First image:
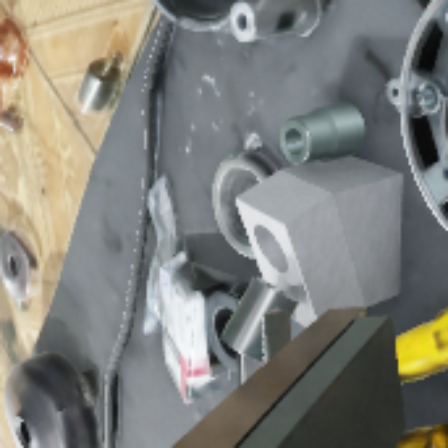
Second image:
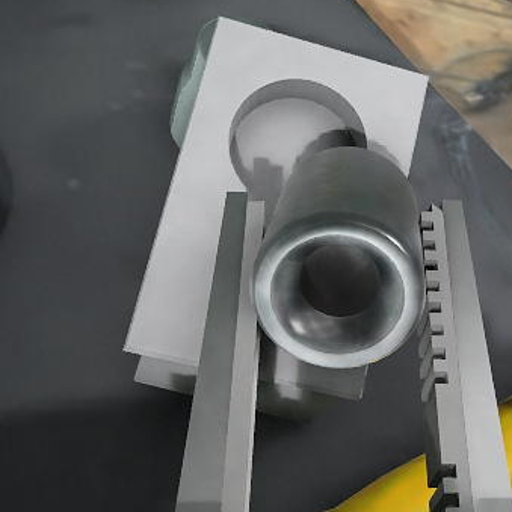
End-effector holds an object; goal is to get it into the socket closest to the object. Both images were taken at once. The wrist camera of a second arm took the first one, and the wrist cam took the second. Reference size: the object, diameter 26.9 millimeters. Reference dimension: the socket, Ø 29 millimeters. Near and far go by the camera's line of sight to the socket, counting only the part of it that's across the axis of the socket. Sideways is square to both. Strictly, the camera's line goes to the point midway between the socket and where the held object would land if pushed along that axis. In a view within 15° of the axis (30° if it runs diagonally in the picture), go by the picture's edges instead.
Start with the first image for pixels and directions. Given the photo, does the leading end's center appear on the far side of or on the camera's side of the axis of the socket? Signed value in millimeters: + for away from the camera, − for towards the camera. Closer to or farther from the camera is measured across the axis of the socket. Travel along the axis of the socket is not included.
-2
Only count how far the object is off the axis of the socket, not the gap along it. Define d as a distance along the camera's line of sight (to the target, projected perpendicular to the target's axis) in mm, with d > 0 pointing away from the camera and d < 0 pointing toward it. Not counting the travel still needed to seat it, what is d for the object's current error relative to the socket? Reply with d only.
-2
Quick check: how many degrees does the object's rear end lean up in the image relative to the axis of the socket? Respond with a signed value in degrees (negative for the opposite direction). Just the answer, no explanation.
-27
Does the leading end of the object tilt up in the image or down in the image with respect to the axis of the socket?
Up
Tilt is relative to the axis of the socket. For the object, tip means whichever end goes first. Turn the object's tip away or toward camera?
away
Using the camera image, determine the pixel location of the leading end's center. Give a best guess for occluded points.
(276, 289)
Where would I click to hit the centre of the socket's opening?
(270, 248)
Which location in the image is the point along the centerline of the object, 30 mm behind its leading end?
(247, 341)
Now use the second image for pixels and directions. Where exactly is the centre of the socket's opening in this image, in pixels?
(299, 144)
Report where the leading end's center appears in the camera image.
(348, 213)
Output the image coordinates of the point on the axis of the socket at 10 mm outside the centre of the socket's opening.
(303, 128)
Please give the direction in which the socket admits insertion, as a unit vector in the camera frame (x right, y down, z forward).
[-0.20, 0.18, 0.96]
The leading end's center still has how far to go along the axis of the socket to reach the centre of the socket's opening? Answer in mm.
10 mm
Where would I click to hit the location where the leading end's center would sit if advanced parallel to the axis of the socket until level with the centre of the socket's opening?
(341, 223)
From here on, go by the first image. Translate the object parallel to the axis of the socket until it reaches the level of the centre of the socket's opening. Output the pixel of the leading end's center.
(291, 278)
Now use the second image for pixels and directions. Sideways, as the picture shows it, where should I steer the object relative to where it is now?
Further left
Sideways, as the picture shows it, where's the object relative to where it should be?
Too far right
